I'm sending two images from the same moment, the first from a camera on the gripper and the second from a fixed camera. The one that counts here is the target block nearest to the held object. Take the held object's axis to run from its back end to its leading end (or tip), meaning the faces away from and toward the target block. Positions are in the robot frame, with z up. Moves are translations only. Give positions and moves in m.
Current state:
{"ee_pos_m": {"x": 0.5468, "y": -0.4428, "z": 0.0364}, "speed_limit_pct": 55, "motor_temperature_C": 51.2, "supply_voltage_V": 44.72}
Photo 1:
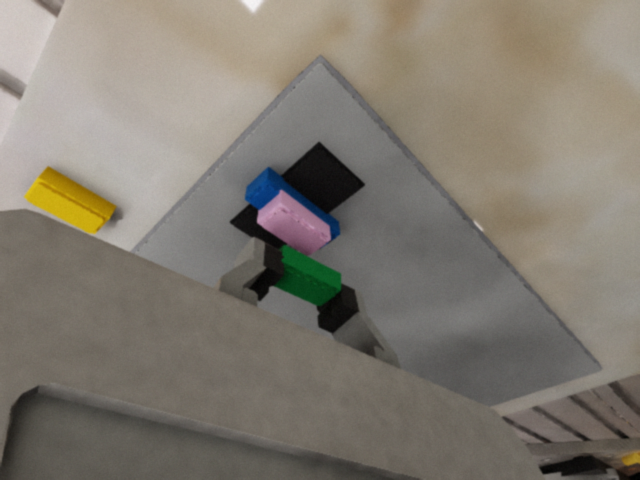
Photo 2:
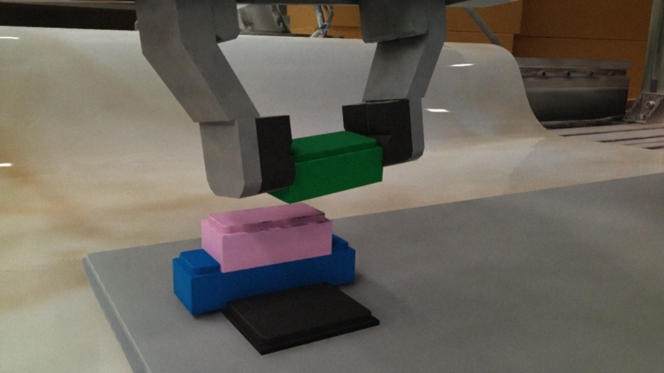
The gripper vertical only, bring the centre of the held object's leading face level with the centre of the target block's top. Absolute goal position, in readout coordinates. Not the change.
{"x": 0.5468, "y": -0.4428, "z": 0.0278}
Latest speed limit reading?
55%
